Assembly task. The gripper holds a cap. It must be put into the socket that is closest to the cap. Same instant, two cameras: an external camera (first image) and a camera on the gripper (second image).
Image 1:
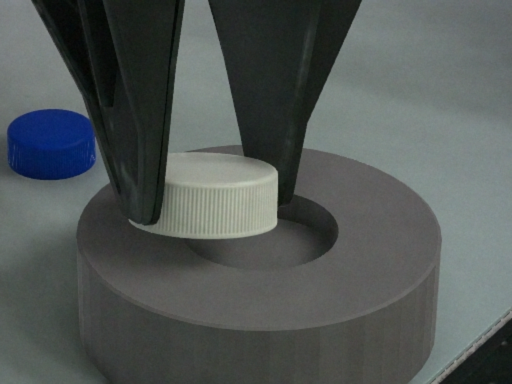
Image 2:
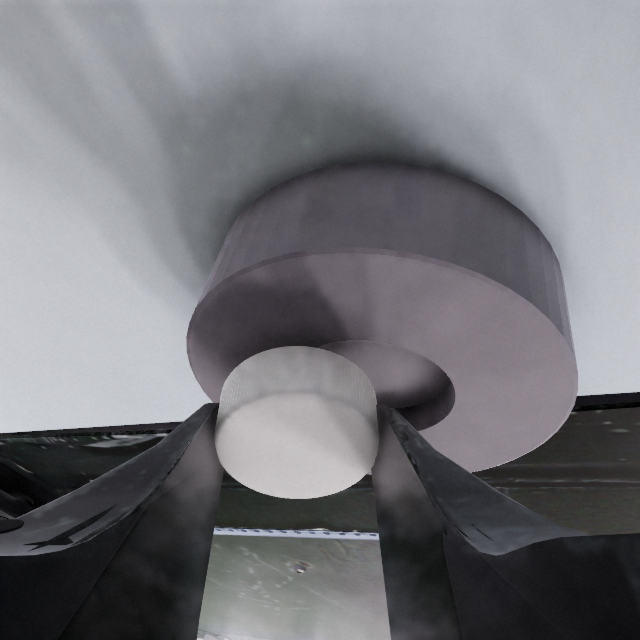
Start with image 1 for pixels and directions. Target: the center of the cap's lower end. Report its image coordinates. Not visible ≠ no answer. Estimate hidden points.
(202, 220)

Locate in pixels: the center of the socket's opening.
(259, 228)

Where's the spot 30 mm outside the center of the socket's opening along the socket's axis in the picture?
(260, 138)

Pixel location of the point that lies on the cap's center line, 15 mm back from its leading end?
(204, 169)

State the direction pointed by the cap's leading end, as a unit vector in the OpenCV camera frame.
[-0.04, 0.97, 0.23]

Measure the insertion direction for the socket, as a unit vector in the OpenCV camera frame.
[-0.01, 0.87, 0.49]

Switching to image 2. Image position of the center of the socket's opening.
(370, 392)

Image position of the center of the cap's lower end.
(298, 405)

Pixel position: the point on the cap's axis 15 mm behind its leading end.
(296, 448)

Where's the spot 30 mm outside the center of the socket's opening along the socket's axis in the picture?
(356, 493)

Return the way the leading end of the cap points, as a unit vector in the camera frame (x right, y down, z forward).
[0.00, -0.60, 0.80]

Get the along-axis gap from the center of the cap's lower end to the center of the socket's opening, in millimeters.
8.1 mm

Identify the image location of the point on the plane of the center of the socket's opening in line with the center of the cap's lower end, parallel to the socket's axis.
(304, 381)

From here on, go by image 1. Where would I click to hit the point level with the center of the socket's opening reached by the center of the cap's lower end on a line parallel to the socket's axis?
(202, 244)

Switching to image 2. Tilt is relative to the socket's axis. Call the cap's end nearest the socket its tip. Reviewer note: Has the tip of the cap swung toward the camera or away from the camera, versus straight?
The tip has swung 13.9° away from the camera.

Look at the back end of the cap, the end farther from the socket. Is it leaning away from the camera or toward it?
Toward it

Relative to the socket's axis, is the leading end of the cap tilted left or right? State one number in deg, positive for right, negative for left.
-8.7

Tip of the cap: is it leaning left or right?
Left.
